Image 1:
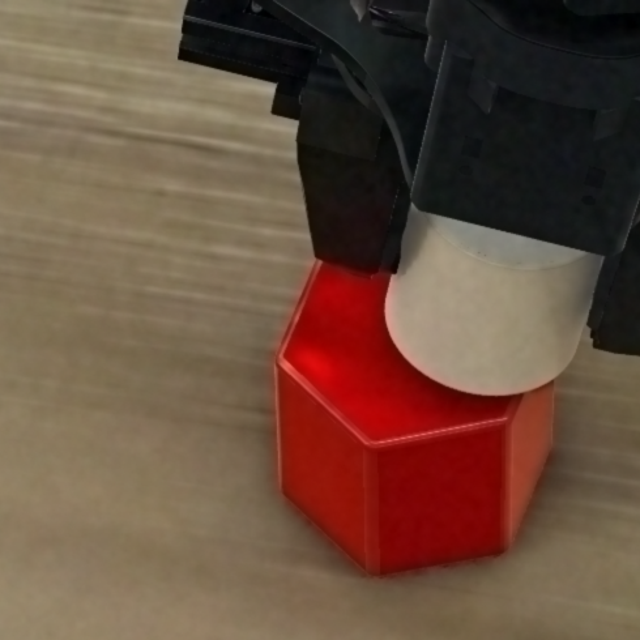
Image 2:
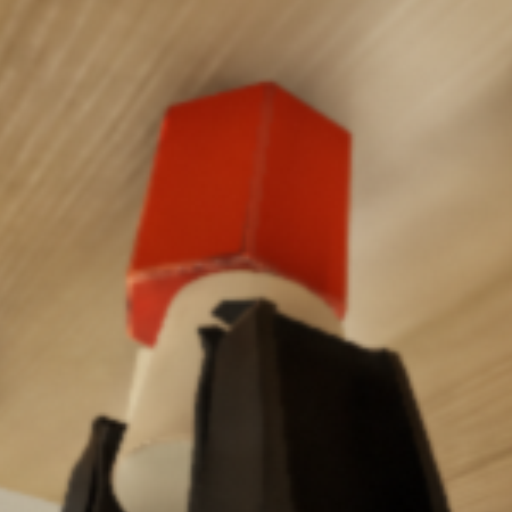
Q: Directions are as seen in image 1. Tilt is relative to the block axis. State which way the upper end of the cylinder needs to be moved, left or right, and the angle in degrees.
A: Left, 10 degrees

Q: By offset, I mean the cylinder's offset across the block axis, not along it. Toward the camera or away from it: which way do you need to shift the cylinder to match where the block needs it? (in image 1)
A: Away

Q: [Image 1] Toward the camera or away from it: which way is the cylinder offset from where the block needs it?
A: Toward

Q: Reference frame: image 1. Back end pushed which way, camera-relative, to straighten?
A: Toward the camera.

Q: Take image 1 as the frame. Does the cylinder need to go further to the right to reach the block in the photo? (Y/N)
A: N

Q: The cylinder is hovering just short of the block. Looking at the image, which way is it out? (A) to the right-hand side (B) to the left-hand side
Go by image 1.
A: A
